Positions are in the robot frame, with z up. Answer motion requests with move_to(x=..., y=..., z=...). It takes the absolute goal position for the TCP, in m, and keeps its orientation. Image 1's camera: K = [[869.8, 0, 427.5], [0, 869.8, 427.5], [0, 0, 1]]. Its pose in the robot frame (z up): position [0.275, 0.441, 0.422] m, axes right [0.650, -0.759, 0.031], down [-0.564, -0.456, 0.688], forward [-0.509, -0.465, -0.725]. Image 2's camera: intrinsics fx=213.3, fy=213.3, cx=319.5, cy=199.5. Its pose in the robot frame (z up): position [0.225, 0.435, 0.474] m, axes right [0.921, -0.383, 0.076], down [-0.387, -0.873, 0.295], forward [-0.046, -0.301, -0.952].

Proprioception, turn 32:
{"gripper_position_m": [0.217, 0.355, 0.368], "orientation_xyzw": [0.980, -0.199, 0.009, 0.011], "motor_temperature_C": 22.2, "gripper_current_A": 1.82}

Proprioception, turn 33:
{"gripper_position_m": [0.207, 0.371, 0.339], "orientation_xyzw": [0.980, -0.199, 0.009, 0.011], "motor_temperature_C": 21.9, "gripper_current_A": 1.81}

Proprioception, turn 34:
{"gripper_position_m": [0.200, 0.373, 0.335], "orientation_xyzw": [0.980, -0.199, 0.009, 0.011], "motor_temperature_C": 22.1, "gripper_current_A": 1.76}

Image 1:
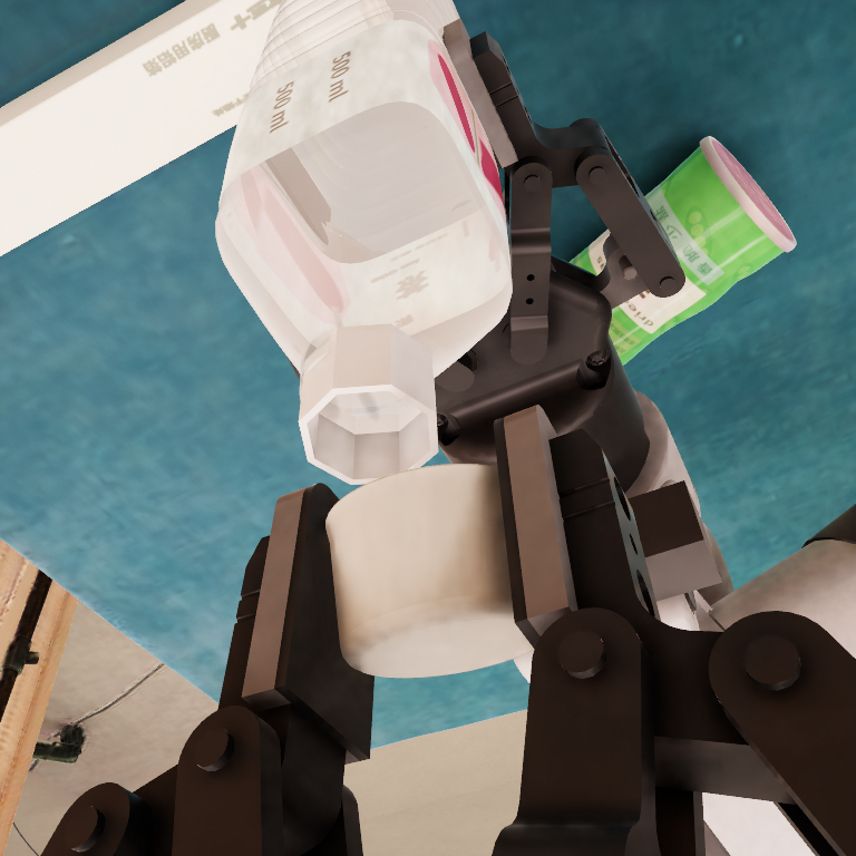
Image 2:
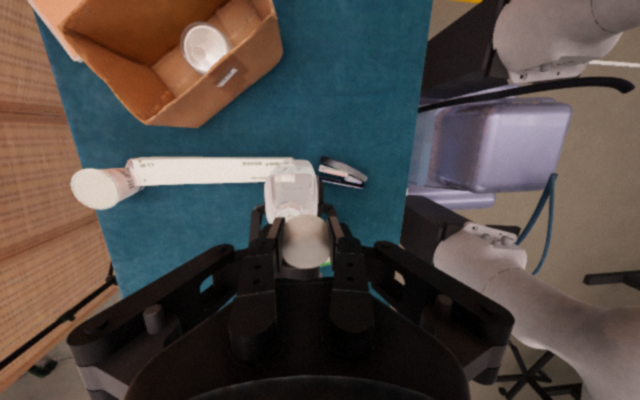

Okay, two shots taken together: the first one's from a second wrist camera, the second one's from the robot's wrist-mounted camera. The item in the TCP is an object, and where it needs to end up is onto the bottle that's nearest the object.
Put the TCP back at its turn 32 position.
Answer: move_to(x=0.217, y=0.355, z=0.368)

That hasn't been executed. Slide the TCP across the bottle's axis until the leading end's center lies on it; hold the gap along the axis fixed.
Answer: move_to(x=0.186, y=0.375, z=0.335)
